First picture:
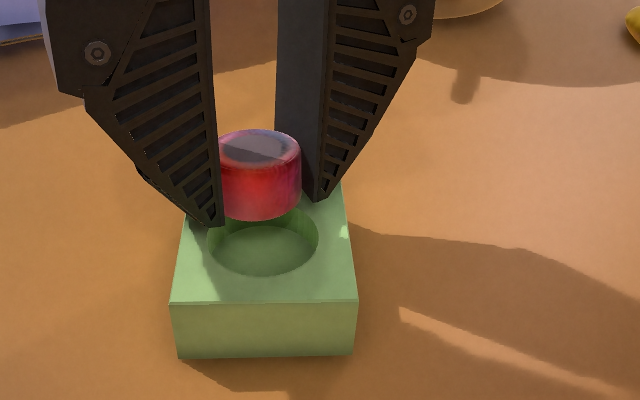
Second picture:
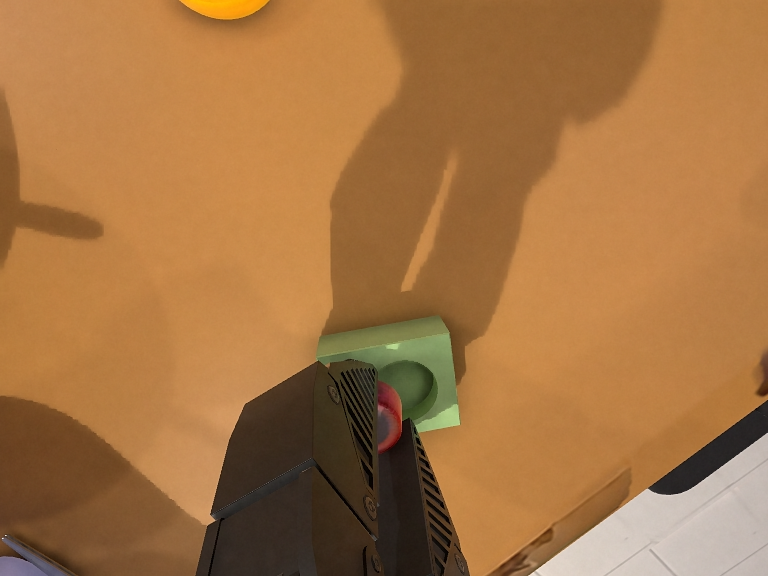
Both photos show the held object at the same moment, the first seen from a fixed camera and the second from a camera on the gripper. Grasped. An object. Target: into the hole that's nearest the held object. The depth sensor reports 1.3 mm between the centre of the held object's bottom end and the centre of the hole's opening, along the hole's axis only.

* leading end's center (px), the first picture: [255, 197]
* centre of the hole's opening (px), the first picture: [263, 236]
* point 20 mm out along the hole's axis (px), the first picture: [261, 171]
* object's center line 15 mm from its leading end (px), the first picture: [252, 148]
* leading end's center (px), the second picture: [371, 404]
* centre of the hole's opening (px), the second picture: [403, 392]
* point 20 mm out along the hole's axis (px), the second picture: [410, 421]
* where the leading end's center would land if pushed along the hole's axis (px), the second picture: [370, 402]
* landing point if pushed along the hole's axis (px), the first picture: [255, 201]
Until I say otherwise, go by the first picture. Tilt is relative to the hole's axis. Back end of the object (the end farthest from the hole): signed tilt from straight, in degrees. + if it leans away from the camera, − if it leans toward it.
6°
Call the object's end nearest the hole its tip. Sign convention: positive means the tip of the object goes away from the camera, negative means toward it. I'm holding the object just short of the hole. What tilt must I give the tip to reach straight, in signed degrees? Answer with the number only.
6
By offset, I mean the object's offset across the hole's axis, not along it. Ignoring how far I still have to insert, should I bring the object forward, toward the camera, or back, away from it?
I should bring it forward.
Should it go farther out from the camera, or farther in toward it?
Farther in toward the camera, 14 mm.
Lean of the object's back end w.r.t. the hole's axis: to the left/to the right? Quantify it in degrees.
left, 1°
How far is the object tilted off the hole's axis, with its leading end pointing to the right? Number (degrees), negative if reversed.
1
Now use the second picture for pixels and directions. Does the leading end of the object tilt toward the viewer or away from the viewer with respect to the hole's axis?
toward
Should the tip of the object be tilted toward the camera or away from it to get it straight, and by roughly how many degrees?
Away from the camera, 2°
